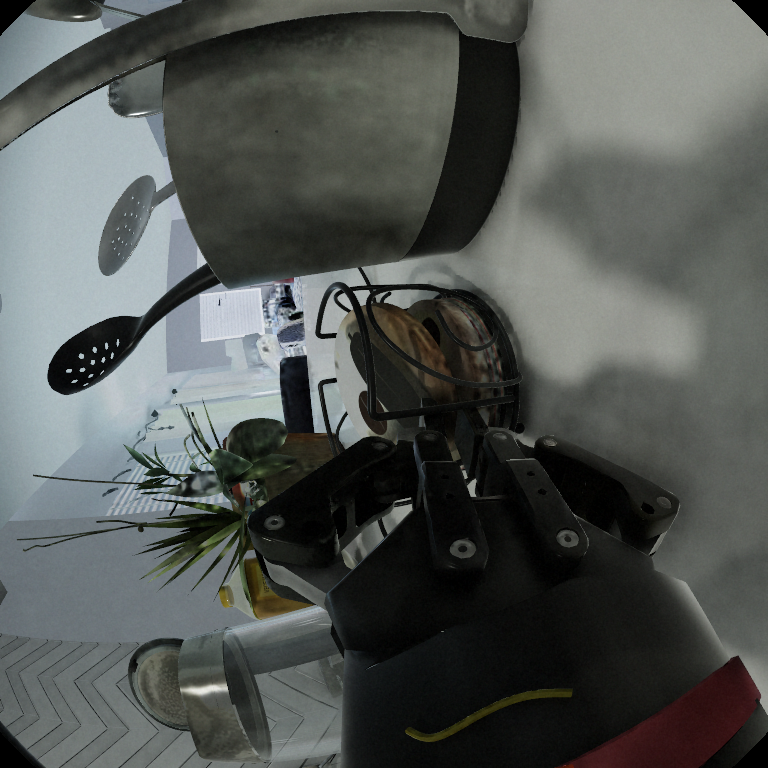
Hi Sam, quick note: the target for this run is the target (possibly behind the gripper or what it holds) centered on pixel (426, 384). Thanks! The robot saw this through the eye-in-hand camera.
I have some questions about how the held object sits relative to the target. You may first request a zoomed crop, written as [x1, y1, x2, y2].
[280, 230, 570, 520]
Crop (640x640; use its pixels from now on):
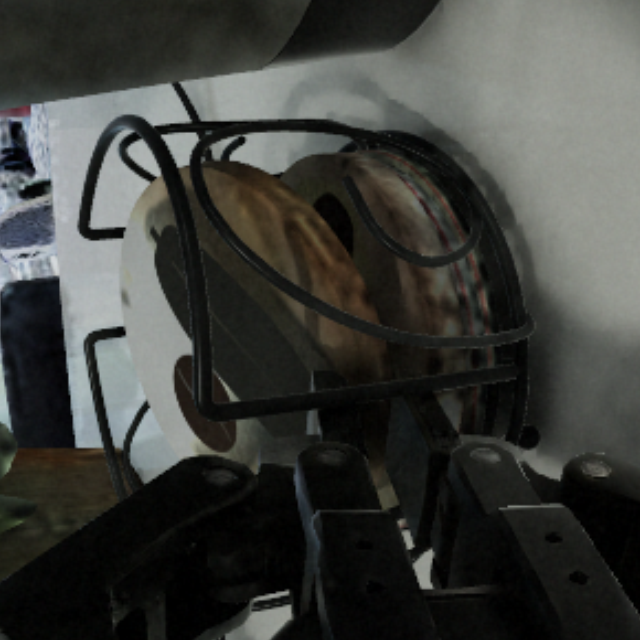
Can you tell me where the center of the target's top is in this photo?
(323, 340)
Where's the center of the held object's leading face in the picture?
(250, 349)
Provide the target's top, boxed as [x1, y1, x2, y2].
[249, 153, 433, 522]
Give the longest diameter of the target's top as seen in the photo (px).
371
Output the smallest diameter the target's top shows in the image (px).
177
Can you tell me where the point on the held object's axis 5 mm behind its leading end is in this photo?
(235, 355)
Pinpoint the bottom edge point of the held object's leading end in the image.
(306, 523)
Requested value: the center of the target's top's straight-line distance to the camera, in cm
21.2 cm
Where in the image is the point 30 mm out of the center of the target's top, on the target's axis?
(219, 355)
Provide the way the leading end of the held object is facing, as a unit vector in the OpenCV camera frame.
[0.78, -0.31, 0.54]
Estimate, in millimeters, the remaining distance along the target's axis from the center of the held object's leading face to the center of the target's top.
21 mm
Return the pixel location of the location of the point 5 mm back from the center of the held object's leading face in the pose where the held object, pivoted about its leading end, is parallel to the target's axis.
(232, 352)
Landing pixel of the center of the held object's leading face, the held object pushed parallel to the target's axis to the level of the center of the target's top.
(321, 339)
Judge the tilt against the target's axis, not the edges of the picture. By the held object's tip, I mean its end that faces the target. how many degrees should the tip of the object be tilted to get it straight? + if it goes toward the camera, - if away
+12°
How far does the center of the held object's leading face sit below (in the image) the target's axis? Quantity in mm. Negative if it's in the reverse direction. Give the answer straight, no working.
0
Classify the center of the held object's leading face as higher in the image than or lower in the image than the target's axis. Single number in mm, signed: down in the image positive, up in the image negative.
0
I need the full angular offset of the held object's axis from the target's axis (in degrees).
17
